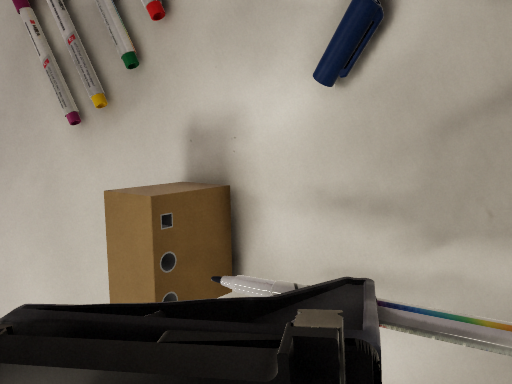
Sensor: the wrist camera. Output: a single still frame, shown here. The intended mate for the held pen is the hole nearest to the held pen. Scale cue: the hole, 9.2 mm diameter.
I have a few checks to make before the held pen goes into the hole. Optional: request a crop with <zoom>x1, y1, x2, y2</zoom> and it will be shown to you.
<zoom>120, 200, 270, 350</zoom>
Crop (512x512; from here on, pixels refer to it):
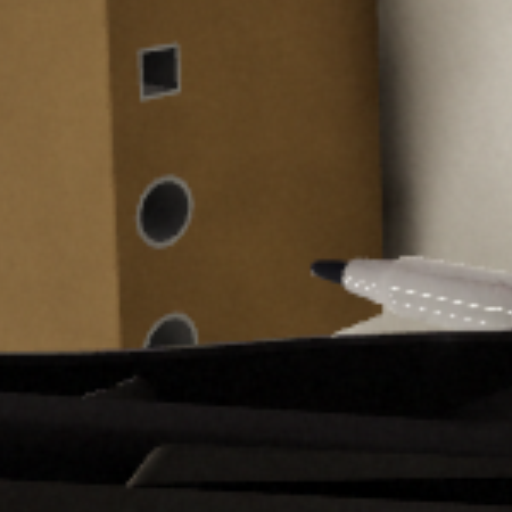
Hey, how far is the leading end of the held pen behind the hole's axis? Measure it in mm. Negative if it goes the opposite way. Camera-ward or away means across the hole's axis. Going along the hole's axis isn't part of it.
1
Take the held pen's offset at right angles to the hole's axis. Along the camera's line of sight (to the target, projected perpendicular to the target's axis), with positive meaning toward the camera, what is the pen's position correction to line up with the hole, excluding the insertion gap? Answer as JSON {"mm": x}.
{"mm": 1}
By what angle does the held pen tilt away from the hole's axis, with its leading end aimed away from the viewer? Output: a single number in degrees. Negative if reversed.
-6.0
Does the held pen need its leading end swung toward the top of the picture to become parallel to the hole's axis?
Yes
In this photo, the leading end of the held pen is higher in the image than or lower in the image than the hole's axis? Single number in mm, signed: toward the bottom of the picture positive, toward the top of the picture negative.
2
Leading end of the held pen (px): x=312, y=266
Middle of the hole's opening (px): x=165, y=211
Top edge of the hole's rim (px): x=173, y=182
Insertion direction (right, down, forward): [-0.77, -0.07, 0.63]
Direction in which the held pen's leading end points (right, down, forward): [-0.84, -0.06, 0.54]
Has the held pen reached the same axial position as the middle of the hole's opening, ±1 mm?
No
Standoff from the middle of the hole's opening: 31 mm
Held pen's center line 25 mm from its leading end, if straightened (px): x=449, y=303
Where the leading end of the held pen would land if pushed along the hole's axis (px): x=167, y=228
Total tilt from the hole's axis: 6.6 degrees
